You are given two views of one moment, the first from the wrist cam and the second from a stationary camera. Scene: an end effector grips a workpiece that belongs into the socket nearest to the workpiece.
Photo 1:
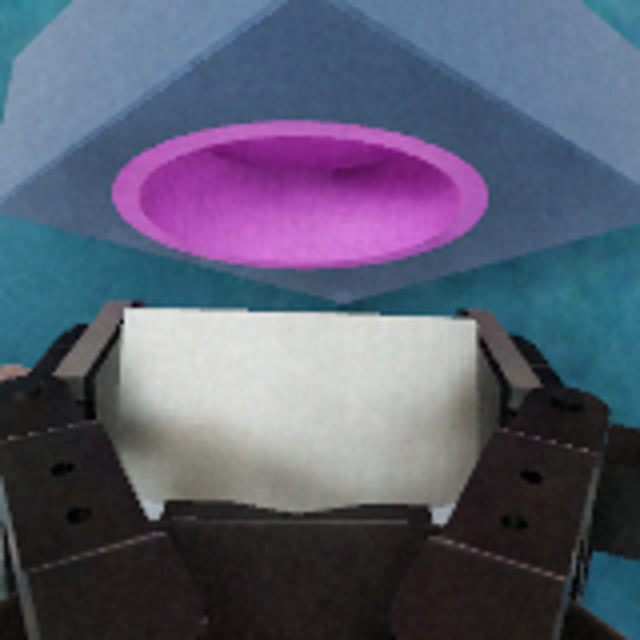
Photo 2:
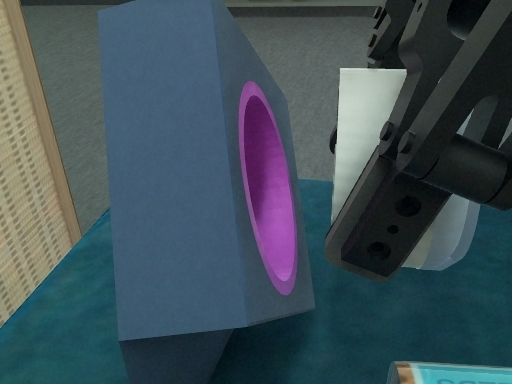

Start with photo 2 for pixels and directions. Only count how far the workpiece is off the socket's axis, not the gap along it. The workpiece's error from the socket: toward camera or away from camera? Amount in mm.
Toward camera, 1.6 mm.
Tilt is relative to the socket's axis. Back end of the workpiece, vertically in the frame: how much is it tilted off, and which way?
13°, down
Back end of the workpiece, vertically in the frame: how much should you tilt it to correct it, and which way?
13°, up
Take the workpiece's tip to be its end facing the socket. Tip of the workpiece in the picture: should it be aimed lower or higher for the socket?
lower
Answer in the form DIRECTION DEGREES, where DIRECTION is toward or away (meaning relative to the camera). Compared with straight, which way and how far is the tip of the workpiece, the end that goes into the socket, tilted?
toward 6
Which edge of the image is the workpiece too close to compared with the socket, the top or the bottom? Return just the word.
top
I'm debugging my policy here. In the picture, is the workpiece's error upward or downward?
Upward
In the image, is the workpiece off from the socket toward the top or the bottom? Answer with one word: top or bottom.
top
